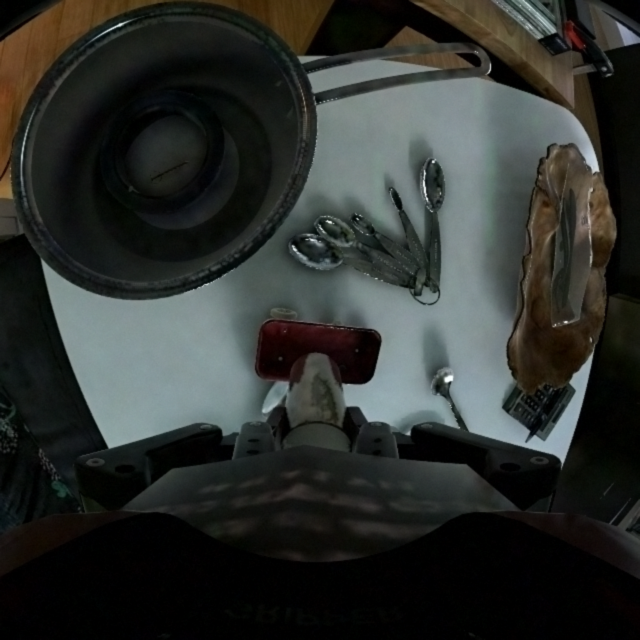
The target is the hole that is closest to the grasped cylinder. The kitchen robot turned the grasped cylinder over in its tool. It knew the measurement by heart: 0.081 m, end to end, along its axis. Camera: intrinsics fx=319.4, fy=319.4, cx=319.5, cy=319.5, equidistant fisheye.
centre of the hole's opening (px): [321, 355]
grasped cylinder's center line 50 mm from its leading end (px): [315, 415]
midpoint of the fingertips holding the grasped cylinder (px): [316, 424]
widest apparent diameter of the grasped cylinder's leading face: 50 px
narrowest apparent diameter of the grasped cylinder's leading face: 45 px
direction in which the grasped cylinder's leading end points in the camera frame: [-0.02, -0.26, 0.97]
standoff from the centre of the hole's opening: 34.2 mm
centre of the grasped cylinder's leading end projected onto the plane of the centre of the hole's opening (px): [303, 357]
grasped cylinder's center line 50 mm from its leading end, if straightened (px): [339, 414]
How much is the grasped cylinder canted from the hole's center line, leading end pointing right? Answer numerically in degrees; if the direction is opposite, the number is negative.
14.0
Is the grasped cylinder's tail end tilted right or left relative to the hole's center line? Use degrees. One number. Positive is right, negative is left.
-14.0
